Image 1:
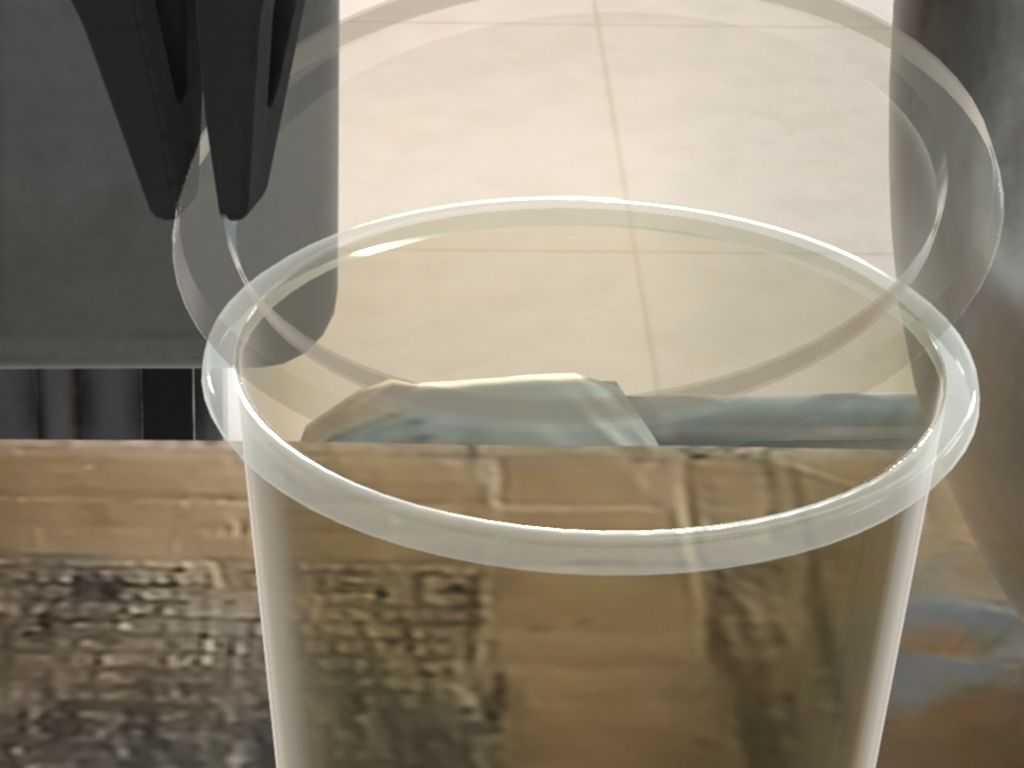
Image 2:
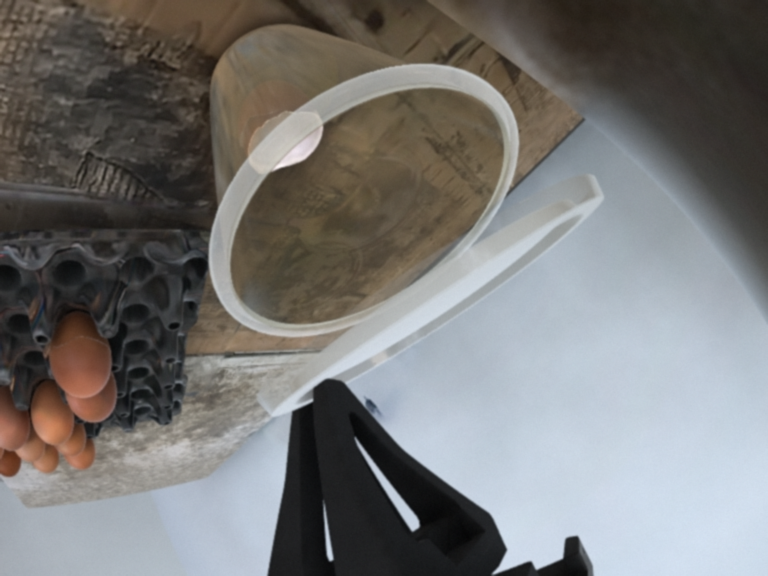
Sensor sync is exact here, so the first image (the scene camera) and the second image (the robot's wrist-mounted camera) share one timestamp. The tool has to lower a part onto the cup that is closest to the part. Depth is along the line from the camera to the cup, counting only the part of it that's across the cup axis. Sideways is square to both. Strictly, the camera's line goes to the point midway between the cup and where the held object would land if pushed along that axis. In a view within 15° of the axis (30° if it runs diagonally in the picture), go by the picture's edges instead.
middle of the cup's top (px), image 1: (591, 353)
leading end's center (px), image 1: (585, 205)
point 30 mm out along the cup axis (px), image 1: (600, 157)
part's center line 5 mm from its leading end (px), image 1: (583, 175)
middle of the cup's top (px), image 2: (389, 236)
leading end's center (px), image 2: (435, 302)
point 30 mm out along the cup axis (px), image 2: (445, 312)
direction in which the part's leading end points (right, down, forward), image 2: [-0.52, -0.82, 0.22]
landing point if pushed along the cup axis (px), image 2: (392, 243)
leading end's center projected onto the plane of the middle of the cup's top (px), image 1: (578, 366)
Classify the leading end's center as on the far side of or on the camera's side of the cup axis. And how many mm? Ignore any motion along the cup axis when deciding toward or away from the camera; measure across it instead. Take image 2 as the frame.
far side, 4.5 mm
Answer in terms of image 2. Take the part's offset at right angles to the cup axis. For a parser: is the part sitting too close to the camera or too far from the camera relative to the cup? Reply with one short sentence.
It is too far from the camera.
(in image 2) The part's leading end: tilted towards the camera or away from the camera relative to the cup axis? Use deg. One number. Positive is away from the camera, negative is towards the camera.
-12
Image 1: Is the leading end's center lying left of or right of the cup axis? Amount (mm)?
left, 1.7 mm
